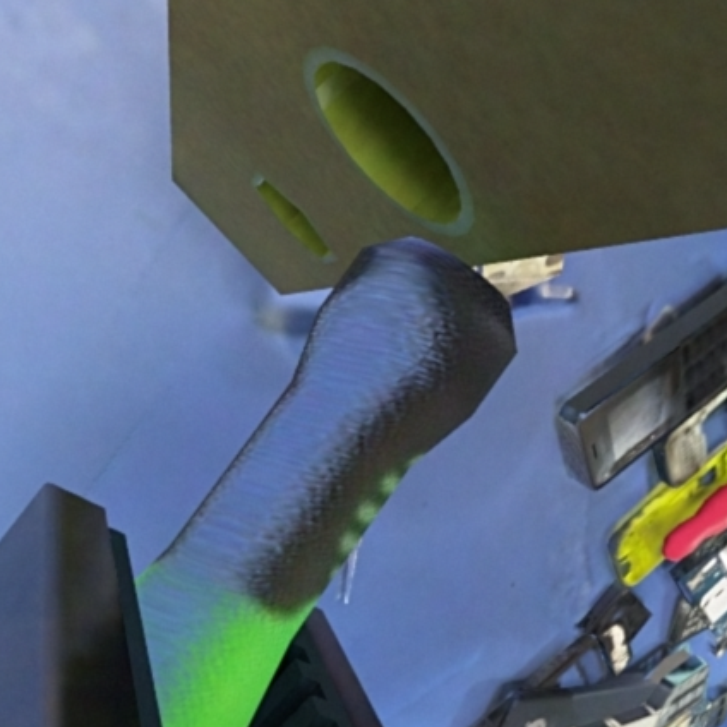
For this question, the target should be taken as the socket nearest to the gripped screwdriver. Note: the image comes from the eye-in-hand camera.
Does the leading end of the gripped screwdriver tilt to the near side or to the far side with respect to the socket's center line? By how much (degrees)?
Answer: near side, 4 deg
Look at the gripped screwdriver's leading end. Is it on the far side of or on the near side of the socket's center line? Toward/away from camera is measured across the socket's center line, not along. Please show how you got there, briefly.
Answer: Leading end at [456, 275], socket at [385, 148]
Gap along the axis ≈ 3.8 mm
Pushed straight in, it lands at [487, 245]
Its miss has a component of 6.7 px to the near side
Scale that way ≈ 4.14 px/mm
Offset = 6.7 / 4.14 = 1.6 mm
So: near side
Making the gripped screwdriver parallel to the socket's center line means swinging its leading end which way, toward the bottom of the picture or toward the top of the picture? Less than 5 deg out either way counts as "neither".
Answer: down
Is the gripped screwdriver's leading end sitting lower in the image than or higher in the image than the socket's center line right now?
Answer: lower
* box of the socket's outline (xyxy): [314, 61, 460, 225]
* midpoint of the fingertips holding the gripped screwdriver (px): [130, 648]
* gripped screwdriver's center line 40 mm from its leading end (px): [187, 652]
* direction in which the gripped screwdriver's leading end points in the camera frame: [0.58, -0.81, -0.01]
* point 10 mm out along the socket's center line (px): [304, 226]
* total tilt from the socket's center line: 11 deg
